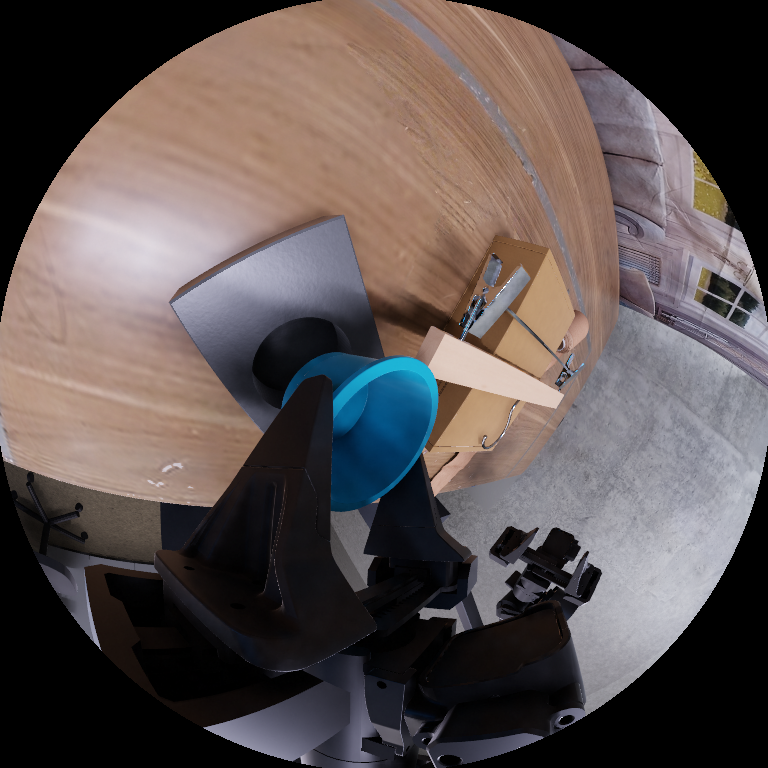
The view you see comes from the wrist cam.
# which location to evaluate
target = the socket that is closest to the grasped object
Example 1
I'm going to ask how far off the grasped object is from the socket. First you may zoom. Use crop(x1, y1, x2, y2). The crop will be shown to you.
crop(180, 250, 420, 490)
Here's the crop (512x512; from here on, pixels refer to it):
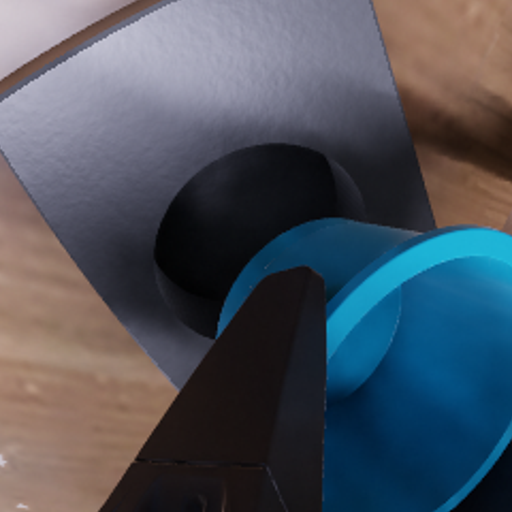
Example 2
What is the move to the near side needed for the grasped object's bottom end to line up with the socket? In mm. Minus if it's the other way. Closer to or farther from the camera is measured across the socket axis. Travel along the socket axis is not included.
5.8
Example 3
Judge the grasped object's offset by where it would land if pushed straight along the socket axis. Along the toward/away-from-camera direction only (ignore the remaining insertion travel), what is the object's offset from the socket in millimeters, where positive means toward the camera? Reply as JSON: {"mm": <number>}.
{"mm": -5.8}
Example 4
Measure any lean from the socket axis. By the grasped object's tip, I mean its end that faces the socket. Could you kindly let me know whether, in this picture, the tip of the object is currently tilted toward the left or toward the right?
The tip is tilted toward the left.
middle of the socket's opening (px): (265, 252)
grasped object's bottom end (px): (316, 324)
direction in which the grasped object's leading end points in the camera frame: [-0.68, -0.36, 0.64]
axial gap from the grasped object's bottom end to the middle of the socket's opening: 30.9 mm
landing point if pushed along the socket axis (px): (278, 263)
